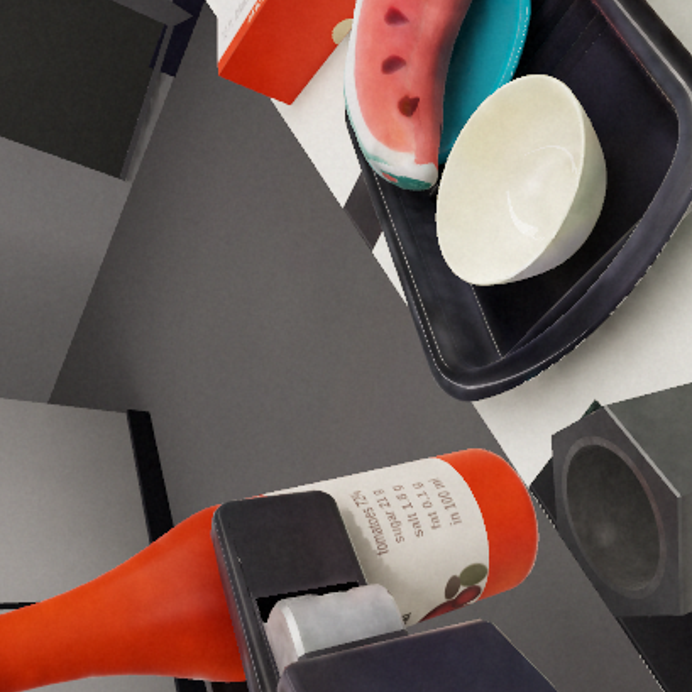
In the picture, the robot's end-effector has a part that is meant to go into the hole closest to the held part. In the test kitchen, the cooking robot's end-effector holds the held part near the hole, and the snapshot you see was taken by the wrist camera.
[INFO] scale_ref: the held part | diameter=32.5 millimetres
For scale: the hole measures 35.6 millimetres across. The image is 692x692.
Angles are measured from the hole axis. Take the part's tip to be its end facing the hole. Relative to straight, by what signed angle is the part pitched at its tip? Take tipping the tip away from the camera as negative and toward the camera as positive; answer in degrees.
-10°
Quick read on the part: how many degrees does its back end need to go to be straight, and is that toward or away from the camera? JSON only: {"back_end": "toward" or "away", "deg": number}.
{"back_end": "away", "deg": 10}
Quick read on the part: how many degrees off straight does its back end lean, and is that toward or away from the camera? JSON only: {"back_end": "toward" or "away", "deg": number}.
{"back_end": "toward", "deg": 10}
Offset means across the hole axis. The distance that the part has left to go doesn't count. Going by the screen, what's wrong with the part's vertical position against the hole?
It's high
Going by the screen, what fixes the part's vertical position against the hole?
Bring it lower
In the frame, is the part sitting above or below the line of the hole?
Above
